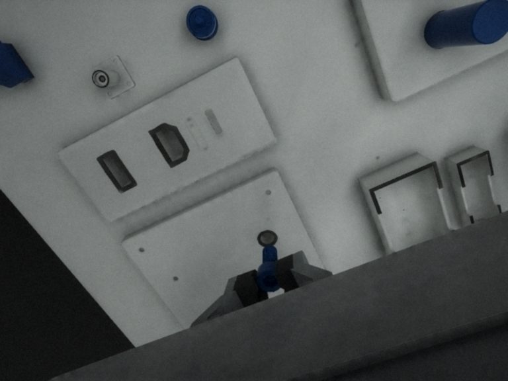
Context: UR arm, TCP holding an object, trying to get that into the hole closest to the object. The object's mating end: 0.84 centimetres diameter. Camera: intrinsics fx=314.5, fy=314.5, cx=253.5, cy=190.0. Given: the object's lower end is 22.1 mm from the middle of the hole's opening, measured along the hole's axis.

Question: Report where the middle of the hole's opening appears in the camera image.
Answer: (267,238)
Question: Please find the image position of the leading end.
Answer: (269,251)
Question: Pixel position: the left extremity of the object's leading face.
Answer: (262,251)
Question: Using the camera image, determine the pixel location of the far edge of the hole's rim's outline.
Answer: (268,244)
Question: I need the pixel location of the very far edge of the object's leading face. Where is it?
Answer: (270,257)
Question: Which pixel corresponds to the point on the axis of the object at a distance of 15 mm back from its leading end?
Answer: (269,265)
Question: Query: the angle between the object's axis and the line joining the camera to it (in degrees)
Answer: 31
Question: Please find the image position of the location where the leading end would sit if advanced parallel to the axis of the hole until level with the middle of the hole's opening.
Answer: (267,232)
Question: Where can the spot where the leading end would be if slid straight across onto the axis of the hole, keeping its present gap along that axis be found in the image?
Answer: (269,258)
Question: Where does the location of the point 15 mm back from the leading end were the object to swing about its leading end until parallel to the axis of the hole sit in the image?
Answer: (271,266)
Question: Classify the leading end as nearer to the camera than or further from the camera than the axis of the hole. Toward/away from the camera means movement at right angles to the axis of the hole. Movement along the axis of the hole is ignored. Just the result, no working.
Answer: Nearer
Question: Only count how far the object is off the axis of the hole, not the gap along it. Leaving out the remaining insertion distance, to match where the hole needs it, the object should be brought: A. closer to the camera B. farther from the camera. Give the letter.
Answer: B
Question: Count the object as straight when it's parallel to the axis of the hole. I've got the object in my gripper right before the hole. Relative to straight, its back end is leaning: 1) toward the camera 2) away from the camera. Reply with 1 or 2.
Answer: 1
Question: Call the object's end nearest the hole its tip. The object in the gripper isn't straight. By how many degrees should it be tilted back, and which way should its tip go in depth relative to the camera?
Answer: 2°, tip toward the camera
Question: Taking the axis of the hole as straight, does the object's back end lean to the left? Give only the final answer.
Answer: Yes
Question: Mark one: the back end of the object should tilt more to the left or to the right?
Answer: right
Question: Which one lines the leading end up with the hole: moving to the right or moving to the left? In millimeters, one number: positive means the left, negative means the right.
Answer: 0.6
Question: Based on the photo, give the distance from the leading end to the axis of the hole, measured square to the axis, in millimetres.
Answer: 4.9
